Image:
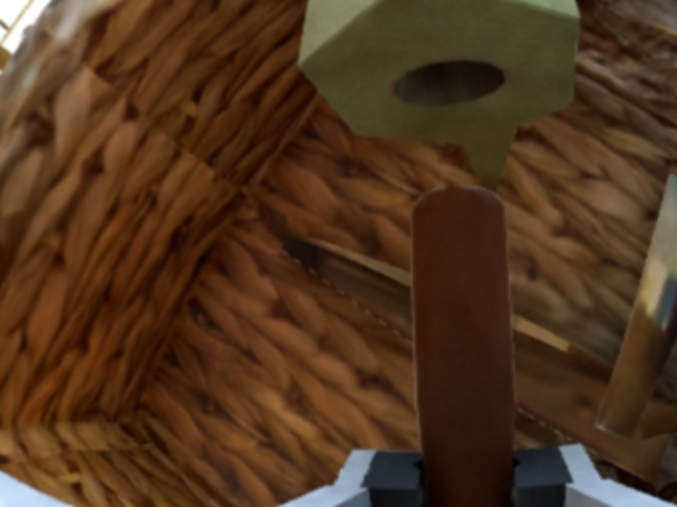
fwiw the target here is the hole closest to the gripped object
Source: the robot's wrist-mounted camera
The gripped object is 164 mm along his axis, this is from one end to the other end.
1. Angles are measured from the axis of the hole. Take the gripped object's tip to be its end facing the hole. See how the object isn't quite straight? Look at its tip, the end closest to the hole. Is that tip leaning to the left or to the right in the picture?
Right

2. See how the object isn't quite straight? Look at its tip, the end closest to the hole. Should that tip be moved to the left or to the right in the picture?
Left

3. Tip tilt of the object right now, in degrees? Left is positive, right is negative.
-1.7°

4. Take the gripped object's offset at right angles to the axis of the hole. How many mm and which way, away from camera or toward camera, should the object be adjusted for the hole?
4 mm away from the camera.

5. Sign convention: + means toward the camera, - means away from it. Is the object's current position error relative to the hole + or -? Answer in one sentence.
The error is +.

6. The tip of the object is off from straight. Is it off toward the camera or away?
toward

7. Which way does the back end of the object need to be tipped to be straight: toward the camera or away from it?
The back end needs to be tipped toward the camera.
